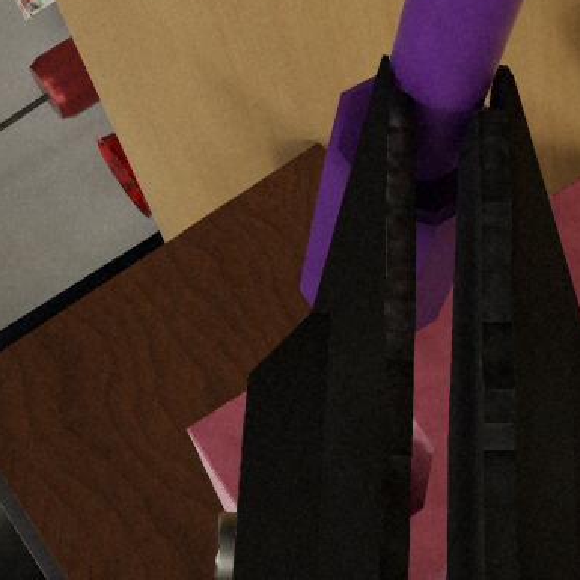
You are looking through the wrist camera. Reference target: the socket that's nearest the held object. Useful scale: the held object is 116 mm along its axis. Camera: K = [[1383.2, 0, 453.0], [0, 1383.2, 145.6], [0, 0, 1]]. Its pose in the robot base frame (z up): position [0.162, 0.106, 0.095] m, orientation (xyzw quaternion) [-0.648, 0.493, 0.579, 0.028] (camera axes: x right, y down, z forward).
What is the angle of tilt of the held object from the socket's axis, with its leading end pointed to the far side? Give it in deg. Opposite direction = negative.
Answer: 5.2

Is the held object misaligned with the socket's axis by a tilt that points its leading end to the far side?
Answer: Yes

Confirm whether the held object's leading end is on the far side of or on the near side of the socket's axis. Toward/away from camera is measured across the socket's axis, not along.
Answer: Far side

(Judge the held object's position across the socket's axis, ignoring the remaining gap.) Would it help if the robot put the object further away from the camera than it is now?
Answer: No

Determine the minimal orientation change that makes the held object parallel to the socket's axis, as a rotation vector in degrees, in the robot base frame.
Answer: [-1, -5, 9]

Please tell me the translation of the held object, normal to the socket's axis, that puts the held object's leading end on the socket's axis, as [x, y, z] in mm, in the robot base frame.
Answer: [-2.2, -8.4, 11.7]

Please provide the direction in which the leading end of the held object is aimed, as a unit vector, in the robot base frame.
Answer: [-0.91, 0.40, 0.09]

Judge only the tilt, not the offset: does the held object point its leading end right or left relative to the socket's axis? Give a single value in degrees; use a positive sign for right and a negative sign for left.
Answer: -9.0

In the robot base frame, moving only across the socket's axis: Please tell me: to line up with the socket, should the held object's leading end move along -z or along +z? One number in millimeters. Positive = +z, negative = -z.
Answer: 11.7

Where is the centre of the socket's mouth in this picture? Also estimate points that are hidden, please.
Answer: (354, 464)

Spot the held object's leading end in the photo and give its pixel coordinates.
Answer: (372, 281)

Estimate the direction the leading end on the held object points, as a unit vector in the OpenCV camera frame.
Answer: [-0.17, 0.46, 0.87]

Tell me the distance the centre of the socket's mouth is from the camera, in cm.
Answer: 20.5 cm

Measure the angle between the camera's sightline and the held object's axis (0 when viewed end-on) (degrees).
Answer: 23.0°

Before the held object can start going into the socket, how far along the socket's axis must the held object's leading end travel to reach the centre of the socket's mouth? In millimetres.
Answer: 31.2 mm

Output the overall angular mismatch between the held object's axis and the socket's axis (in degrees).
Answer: 10.4°
